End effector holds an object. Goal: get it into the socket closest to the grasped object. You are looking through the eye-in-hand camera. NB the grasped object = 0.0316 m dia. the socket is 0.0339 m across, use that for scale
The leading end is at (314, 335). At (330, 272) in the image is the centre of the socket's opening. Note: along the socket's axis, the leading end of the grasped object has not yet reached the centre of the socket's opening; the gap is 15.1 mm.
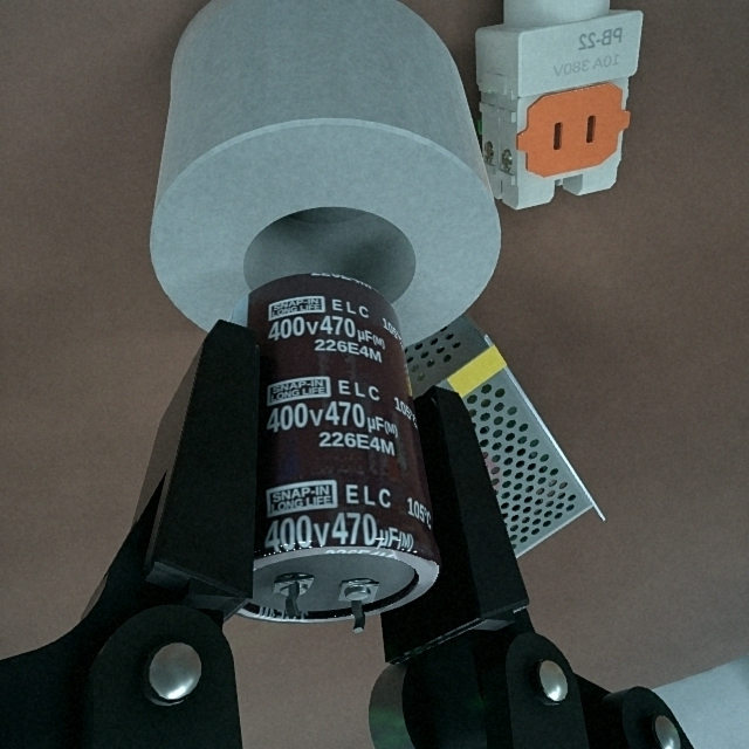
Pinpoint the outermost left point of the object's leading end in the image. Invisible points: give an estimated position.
(226, 339)
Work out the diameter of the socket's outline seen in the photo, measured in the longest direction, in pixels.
173
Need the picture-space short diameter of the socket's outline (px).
116
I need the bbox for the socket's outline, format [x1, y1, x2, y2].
[243, 207, 415, 322]
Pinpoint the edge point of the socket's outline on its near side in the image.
(328, 206)
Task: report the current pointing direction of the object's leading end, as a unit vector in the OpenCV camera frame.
[-0.10, -0.78, 0.62]
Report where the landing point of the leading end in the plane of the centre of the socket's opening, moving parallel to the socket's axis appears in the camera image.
(311, 272)
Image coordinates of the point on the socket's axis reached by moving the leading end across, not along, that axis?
(334, 334)
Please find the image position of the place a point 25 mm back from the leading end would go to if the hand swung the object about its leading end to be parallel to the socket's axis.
(319, 461)
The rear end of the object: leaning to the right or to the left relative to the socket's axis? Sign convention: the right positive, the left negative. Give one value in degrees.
0
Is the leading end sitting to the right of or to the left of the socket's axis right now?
Left
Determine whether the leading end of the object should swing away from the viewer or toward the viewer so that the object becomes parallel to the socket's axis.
Toward
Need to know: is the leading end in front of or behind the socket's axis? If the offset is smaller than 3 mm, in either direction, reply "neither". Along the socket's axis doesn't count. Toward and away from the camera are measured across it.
neither
